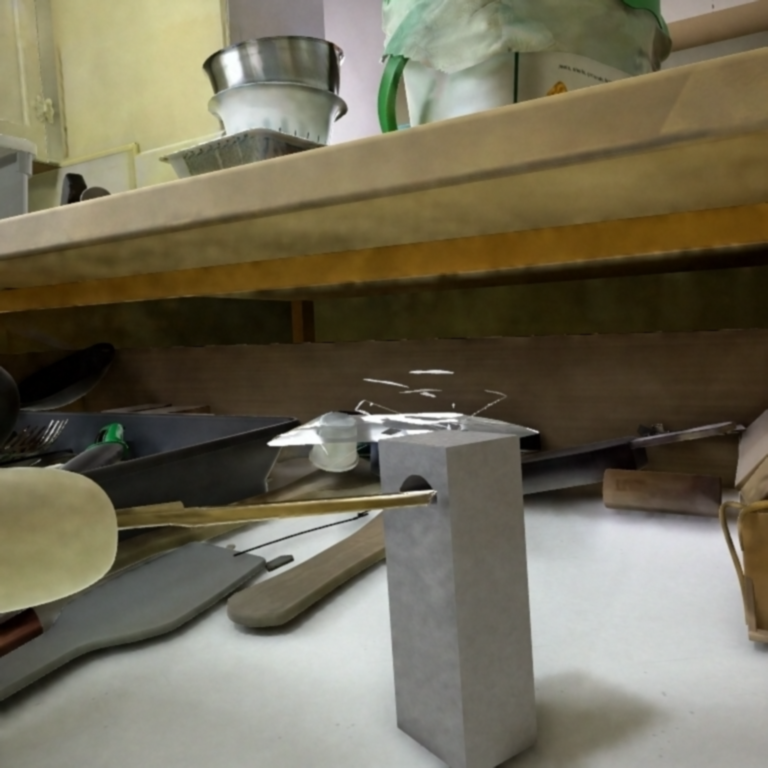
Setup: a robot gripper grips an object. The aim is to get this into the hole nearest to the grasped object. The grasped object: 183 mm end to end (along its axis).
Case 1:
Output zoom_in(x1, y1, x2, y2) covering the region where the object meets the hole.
zoom_in(320, 370, 570, 620)
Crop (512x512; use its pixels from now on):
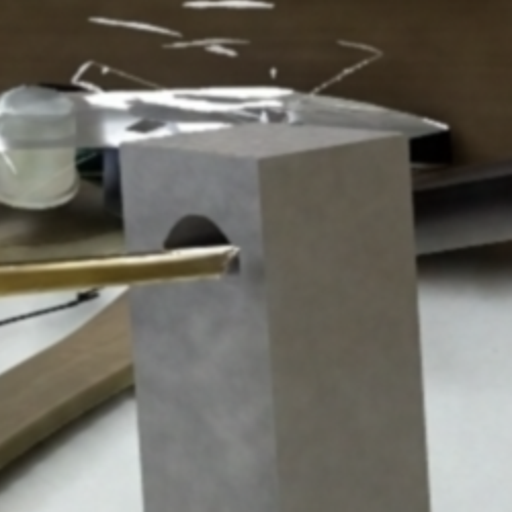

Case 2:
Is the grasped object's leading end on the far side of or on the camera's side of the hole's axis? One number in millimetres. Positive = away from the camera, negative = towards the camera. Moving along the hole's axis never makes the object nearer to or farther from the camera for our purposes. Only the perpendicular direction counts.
-8.2
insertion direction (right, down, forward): [0.82, -0.07, 0.56]
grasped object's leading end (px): (236, 249)
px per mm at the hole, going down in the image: 8.8

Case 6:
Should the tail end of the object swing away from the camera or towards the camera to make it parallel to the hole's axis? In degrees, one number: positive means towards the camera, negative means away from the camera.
-5

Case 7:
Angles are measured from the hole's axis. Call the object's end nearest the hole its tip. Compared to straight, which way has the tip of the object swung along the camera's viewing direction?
Away from the camera

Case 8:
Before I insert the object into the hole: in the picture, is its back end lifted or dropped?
Lifted

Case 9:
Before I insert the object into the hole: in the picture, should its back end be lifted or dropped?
Dropped
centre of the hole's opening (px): (199, 246)
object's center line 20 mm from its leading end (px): (89, 270)
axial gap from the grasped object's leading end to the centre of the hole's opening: 1.1 mm
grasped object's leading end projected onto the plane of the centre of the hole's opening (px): (244, 247)
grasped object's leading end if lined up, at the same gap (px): (191, 248)
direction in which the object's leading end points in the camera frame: [0.79, 0.00, 0.62]
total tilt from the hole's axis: 6°
